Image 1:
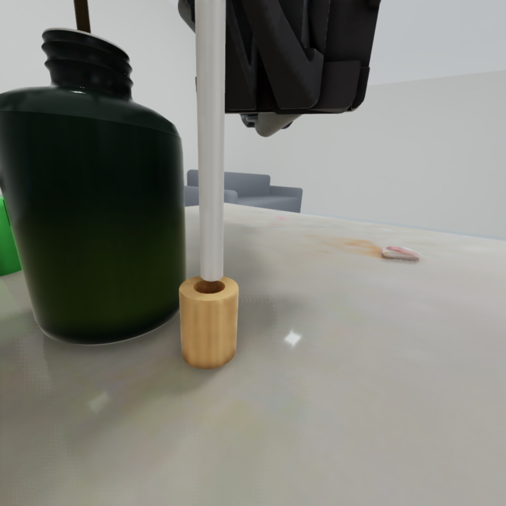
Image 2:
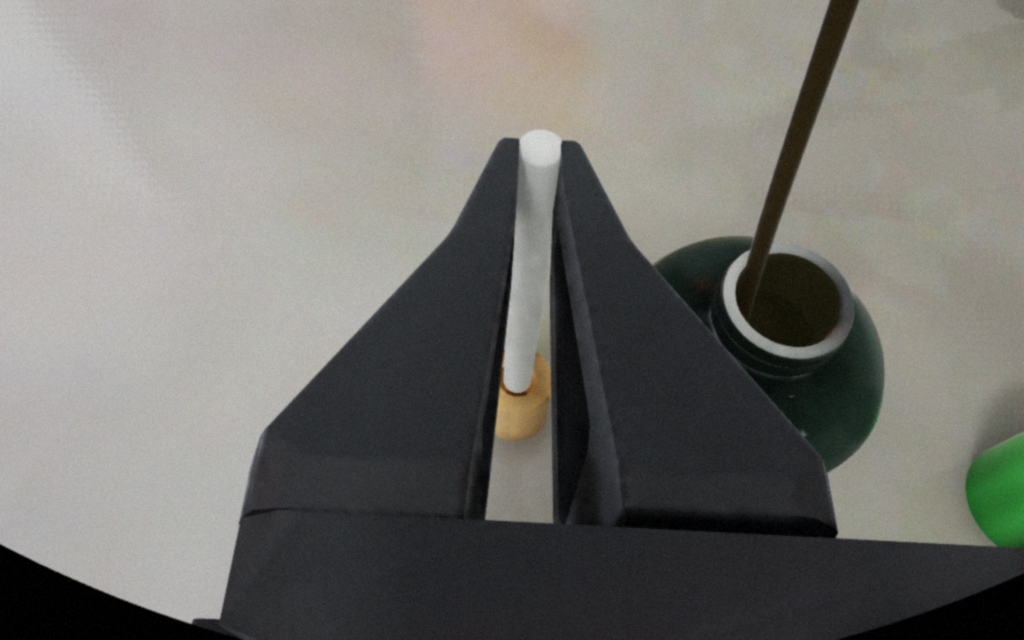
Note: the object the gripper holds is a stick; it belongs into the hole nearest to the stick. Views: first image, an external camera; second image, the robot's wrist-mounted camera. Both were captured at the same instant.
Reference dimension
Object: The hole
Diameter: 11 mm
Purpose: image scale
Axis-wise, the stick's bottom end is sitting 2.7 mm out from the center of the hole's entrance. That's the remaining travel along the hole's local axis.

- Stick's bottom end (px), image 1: [211, 277]
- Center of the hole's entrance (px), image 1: [209, 286]
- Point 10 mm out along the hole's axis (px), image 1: [209, 259]
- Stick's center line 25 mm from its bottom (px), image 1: [211, 207]
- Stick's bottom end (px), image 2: [517, 380]
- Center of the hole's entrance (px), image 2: [517, 378]
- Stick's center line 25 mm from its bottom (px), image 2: [520, 344]
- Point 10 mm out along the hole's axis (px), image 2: [518, 365]
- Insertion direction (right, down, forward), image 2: [-0.02, 0.44, 0.90]
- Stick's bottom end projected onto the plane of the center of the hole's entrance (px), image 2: [516, 384]
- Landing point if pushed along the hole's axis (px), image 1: [211, 284]
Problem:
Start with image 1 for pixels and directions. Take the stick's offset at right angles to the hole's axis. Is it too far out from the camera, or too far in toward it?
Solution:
Too far out from the camera, 1.6 mm.
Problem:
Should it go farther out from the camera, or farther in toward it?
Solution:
Farther in toward the camera, 1.6 mm.
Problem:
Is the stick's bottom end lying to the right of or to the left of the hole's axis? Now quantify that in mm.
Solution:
Right, 0.8 mm
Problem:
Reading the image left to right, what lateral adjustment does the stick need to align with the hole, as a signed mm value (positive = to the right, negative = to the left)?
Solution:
-0.8 mm
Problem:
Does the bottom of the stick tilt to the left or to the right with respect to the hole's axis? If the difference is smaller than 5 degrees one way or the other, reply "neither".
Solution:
neither
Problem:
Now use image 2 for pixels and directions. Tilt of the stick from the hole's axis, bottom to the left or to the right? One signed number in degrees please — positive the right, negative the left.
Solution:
-1
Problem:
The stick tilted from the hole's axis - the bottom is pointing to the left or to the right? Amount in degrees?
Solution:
Left, 1 degree
